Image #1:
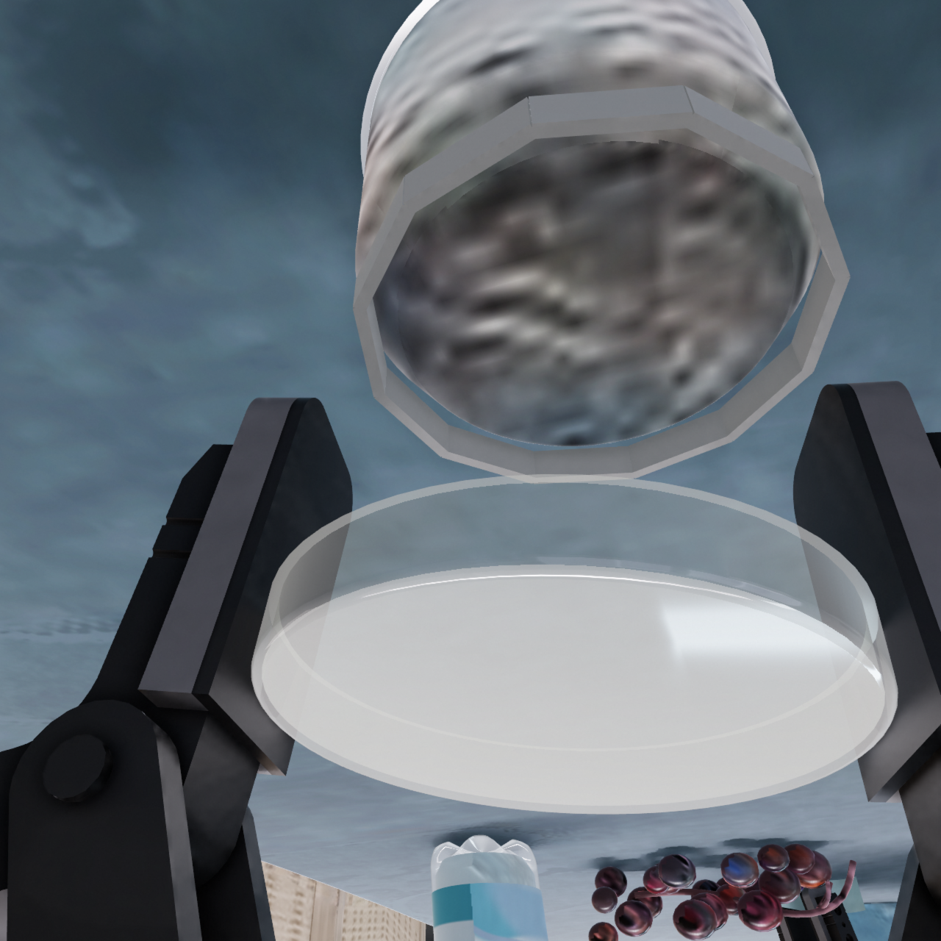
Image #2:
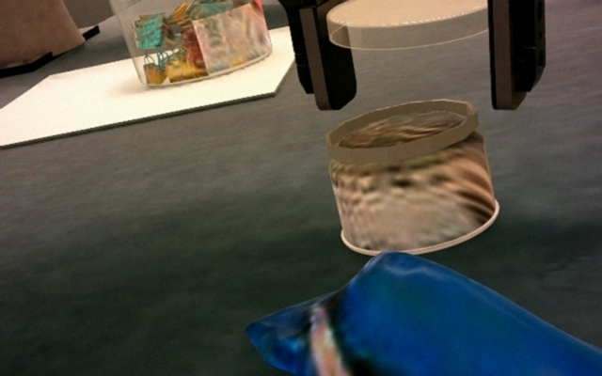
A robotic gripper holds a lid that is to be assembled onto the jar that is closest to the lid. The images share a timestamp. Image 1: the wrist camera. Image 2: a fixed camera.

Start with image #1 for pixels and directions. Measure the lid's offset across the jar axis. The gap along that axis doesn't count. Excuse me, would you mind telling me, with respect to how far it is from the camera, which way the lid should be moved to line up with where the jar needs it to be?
Nearer the camera
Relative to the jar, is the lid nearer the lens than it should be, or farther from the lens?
Farther
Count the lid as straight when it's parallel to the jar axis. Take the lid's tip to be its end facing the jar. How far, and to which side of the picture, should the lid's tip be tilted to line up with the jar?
5° to the left
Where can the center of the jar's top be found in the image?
[594, 341]
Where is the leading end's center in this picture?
[559, 651]
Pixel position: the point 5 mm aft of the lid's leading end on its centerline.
[559, 699]
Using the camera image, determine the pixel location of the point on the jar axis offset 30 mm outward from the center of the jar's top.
[634, 582]
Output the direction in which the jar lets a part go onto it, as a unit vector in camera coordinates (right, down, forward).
[-0.02, -0.79, 0.61]
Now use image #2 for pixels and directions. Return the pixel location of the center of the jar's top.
[399, 123]
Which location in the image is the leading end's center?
[415, 26]
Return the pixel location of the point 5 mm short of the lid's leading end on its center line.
[413, 11]
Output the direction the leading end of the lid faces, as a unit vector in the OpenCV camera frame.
[0.14, 0.92, 0.35]
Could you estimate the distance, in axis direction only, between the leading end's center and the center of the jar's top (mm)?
29.4 mm
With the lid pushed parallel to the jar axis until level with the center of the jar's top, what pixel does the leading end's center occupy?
[431, 108]
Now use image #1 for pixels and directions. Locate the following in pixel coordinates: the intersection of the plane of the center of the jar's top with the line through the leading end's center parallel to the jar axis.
[539, 431]
